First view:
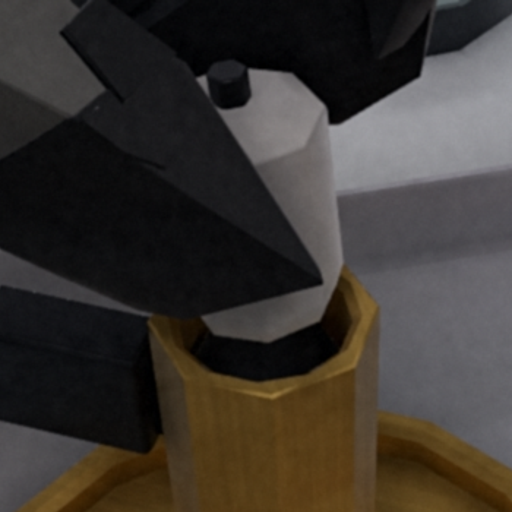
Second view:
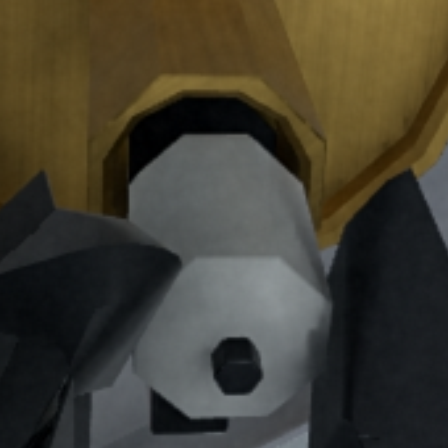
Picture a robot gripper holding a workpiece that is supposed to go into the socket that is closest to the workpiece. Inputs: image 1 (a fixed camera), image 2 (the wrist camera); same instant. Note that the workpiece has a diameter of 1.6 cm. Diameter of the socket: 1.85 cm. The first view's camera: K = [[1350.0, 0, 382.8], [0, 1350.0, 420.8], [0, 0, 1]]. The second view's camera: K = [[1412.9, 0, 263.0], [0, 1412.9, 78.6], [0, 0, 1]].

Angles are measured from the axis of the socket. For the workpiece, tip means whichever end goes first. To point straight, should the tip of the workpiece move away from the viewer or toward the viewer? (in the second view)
away
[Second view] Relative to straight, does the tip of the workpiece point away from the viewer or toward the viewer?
toward
